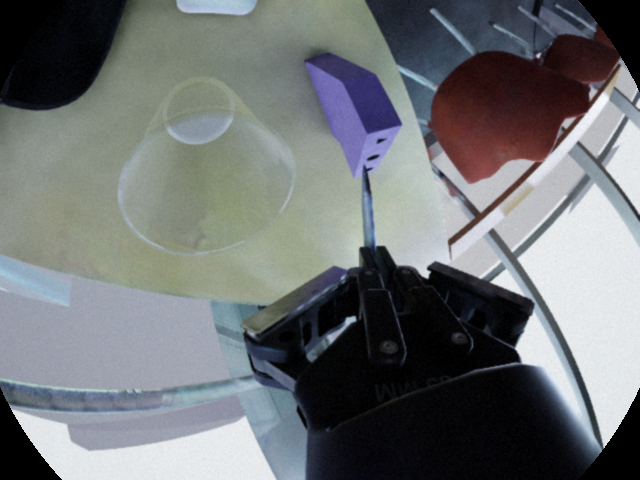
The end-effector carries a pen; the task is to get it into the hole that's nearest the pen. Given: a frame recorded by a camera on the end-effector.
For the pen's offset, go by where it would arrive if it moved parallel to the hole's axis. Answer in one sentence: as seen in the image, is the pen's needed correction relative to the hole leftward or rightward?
Its needed correction is rightward.
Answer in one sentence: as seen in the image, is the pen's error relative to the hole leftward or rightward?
Its error is leftward.
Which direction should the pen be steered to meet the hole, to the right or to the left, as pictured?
It should be steered to the right.
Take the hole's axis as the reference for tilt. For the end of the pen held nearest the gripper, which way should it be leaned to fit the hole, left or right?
right
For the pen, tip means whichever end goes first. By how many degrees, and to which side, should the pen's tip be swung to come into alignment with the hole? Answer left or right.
14 degrees, left
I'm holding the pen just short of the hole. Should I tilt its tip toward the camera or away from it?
Toward the camera.
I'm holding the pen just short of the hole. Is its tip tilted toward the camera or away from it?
Away from the camera.
